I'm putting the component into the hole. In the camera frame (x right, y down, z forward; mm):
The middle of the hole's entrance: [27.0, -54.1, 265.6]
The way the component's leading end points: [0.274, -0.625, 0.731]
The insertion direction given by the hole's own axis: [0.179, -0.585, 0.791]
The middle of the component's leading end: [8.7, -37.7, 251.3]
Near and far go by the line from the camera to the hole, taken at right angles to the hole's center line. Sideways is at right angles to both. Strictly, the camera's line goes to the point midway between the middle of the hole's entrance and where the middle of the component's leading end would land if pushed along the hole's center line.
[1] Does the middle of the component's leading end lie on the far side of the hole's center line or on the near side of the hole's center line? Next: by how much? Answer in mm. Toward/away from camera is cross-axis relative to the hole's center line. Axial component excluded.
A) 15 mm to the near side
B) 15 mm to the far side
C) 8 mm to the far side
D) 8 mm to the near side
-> C
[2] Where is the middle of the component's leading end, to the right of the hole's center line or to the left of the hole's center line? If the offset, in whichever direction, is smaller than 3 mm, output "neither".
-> left
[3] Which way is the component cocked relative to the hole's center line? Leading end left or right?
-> right
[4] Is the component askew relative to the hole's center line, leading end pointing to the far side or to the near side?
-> near side
